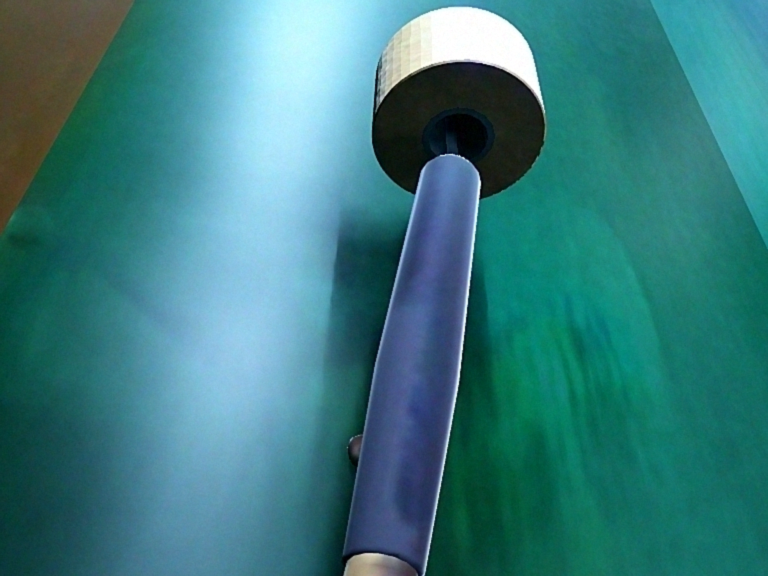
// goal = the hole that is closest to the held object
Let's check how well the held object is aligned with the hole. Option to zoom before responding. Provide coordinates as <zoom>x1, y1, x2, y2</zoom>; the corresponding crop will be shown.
<zoom>280, 90, 580, 390</zoom>
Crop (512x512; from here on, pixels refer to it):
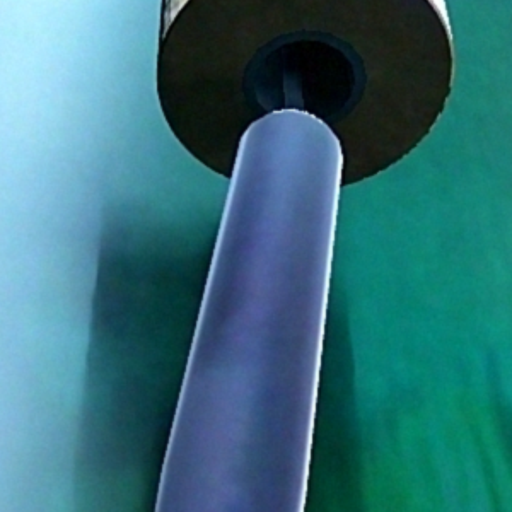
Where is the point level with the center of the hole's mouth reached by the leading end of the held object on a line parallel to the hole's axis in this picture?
[288, 83]
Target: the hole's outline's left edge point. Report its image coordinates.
[253, 87]
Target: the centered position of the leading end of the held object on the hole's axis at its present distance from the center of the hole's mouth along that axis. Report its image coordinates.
[308, 146]
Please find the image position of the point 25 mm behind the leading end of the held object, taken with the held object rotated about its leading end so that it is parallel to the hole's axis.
[295, 230]
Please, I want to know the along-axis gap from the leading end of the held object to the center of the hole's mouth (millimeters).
22
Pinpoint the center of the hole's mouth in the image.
[304, 83]
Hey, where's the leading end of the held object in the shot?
[291, 146]
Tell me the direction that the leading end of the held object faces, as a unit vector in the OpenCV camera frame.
[0.16, -0.65, 0.75]
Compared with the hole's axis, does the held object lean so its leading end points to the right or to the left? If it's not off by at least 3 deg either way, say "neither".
right
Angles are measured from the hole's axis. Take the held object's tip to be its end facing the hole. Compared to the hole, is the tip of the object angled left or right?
Right.
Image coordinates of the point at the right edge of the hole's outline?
[355, 78]
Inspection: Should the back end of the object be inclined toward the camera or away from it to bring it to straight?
The back end should be inclined 8.9° away from the camera.
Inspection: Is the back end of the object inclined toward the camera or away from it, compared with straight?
The back end is inclined 8.9° toward the camera.
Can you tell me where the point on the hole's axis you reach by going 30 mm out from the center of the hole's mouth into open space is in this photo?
[310, 173]
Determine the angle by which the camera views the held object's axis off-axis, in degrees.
31.6
